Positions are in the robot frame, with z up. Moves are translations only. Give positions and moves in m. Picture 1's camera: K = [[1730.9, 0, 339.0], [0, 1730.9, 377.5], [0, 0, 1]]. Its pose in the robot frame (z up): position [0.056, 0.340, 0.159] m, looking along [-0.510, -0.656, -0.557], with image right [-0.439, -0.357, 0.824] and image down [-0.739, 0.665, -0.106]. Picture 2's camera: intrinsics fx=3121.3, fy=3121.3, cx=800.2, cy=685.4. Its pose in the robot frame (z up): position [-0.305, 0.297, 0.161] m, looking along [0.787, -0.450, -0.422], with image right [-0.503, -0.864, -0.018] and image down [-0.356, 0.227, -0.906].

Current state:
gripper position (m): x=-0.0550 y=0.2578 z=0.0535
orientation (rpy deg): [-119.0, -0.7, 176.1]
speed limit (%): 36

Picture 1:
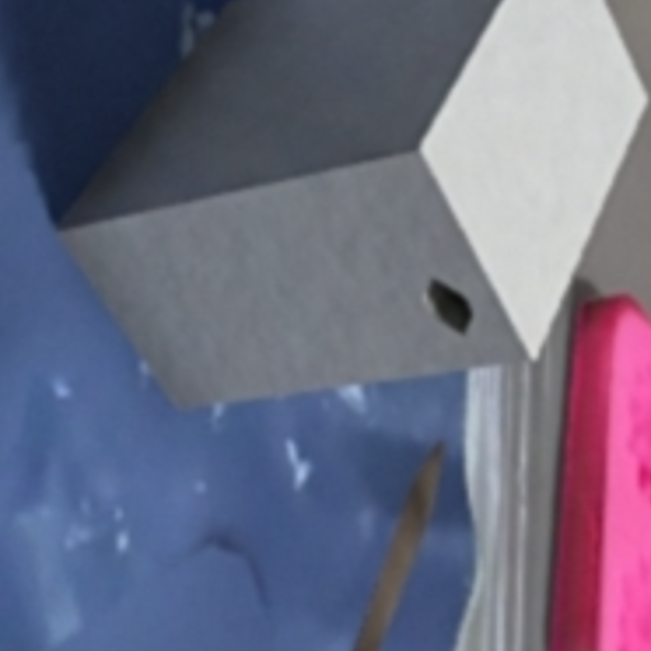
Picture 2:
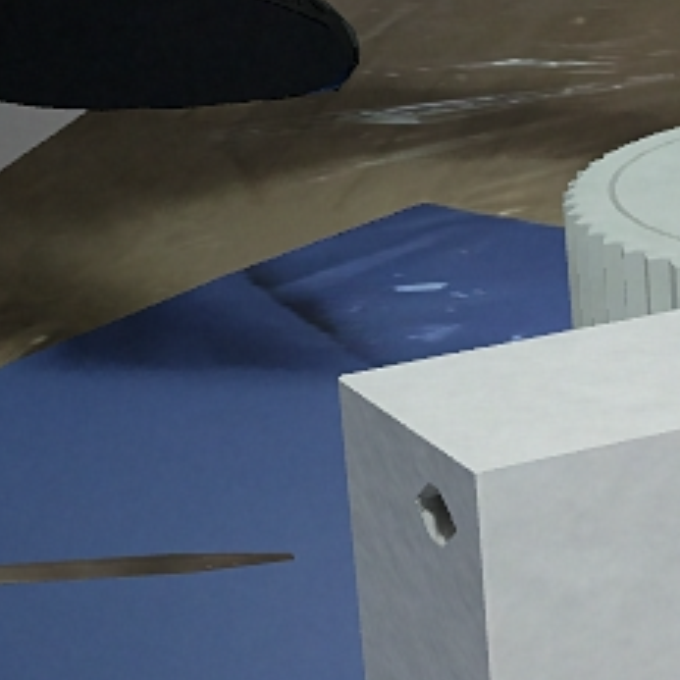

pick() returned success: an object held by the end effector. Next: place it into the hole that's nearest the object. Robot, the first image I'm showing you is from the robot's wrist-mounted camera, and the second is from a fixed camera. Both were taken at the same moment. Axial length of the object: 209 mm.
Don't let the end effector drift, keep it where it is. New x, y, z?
x=-0.0550 y=0.2578 z=0.0535
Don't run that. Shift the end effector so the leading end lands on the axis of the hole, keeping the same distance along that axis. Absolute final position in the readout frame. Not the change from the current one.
x=-0.0480 y=0.2578 z=0.0514
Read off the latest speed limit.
36%
